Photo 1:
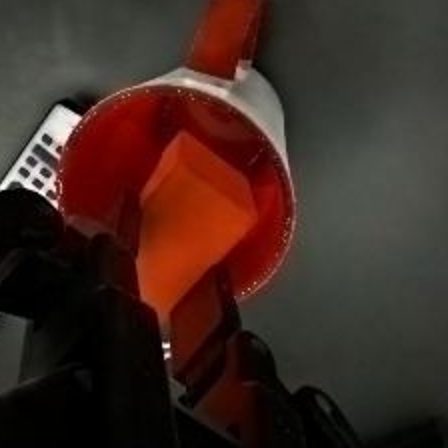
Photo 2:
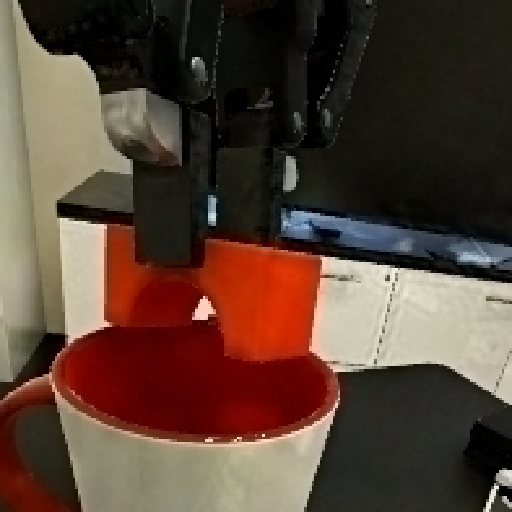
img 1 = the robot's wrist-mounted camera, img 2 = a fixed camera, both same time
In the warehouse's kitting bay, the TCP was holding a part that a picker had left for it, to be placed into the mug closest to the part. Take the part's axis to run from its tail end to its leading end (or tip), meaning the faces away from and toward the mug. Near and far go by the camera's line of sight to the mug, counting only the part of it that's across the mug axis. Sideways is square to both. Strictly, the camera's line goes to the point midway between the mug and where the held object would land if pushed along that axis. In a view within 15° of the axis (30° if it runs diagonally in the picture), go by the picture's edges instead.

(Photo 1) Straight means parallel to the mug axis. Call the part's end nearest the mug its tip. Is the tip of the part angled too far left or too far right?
Too far left
